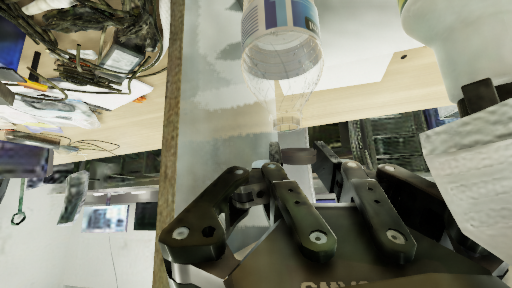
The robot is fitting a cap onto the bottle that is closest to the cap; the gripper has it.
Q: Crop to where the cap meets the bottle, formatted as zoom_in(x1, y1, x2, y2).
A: zoom_in(250, 80, 350, 180)
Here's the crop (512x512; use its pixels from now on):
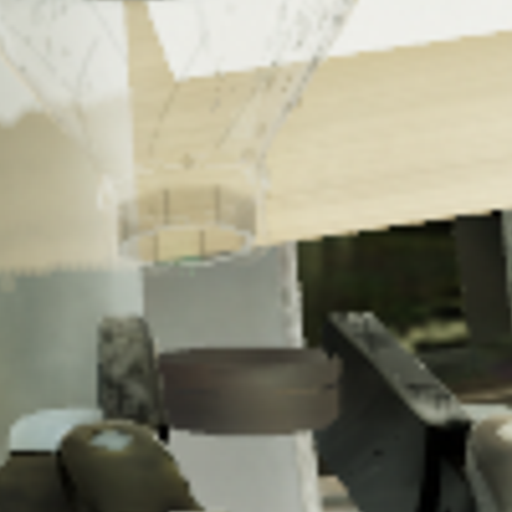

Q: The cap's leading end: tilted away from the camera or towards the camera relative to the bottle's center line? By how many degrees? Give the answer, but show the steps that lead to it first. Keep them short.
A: If it were straight, the cap would be seen about 77° from end-on
It's seen about 96° from end-on
Its tail end leans 96 - 77 = 19° away from the camera, so its leading end points towards the camera
Answer: Towards, 19°

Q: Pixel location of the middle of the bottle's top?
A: (186,246)

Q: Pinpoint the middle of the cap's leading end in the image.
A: (243,355)

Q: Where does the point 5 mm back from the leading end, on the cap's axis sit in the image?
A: (243,390)

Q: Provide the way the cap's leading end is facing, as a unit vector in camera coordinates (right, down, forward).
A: [-0.03, -1.00, -0.08]

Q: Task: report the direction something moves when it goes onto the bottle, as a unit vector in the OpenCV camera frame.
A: [-0.04, -0.97, 0.25]

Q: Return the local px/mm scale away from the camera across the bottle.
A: 2.1

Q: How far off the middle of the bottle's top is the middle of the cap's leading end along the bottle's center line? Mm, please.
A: 17.5 mm

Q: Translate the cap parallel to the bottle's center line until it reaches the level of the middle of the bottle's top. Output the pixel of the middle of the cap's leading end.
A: (233,238)

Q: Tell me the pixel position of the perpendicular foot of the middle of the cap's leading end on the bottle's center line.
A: (195,361)

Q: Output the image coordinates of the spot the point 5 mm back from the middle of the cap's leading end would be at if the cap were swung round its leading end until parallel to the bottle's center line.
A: (246,390)

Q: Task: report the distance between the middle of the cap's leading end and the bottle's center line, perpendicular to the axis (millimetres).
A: 7.1 mm
